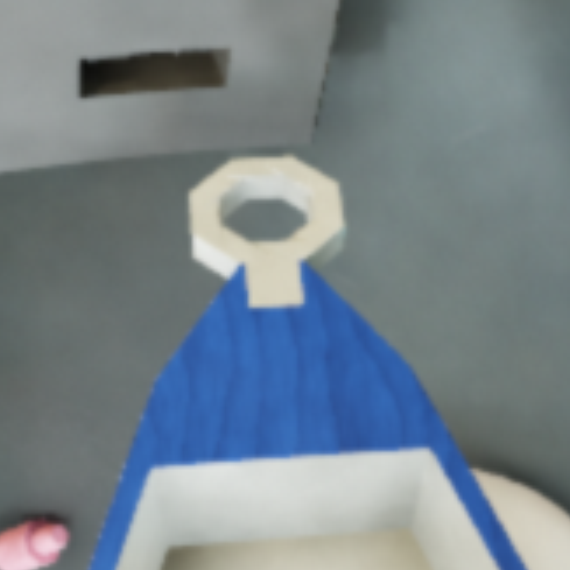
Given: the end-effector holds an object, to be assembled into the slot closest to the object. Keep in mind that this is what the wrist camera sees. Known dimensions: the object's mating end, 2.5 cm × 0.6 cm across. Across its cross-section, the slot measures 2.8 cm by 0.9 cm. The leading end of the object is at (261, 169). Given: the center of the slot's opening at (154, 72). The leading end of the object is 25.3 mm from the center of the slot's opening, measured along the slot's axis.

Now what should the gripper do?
Swing the object's rear end 11° to the right, pivoting on its leading end. Roll it 8° clockwise, as seen from its rear end. Move the object 12.0 mm to the left and 10.1 mm toward the viewer. Then push it straight in.

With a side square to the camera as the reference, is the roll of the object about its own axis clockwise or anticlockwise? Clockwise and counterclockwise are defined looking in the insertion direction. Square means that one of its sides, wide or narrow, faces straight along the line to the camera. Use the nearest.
clockwise

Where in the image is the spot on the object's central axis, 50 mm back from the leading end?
(284, 400)

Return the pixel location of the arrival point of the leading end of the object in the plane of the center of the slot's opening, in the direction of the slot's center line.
(229, 90)

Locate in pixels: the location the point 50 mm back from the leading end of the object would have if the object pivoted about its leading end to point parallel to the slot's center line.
(343, 379)

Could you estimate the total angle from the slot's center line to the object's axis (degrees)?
11°
